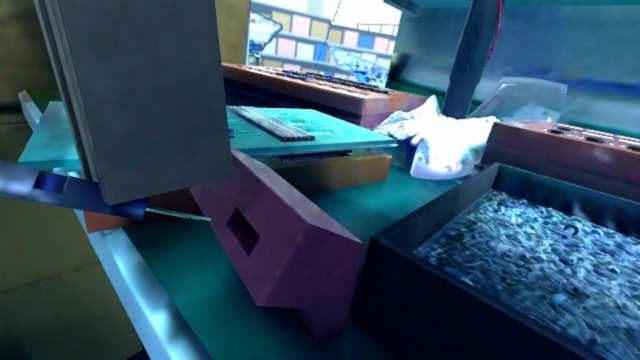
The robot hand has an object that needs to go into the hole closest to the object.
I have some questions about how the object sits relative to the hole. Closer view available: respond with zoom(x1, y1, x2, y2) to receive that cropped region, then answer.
zoom(0, 0, 360, 360)
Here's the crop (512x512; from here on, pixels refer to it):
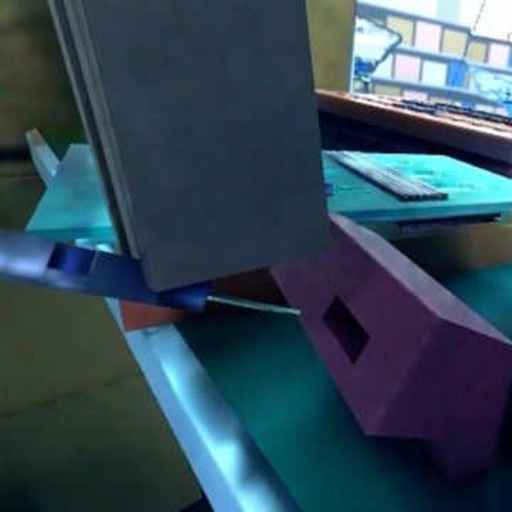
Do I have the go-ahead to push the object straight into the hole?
Not yet. Tilt the object's back end 4 deg toward the top of the picture, pivoting on its leading end. Roll it 27 deg clockwise, as seen from its back end. Then guide it straight in.
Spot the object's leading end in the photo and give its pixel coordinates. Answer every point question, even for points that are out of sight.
(282, 310)
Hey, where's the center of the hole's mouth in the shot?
(344, 327)
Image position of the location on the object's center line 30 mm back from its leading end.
(43, 263)
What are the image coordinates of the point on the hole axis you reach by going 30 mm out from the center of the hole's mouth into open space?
(172, 278)
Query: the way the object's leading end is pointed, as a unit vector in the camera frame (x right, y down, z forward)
[0.64, 0.28, 0.71]
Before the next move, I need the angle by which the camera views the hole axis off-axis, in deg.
56 deg
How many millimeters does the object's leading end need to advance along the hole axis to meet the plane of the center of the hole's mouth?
13.0 mm
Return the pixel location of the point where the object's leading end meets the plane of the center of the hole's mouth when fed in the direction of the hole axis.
(344, 328)
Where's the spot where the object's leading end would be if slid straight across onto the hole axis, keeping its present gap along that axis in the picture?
(282, 309)
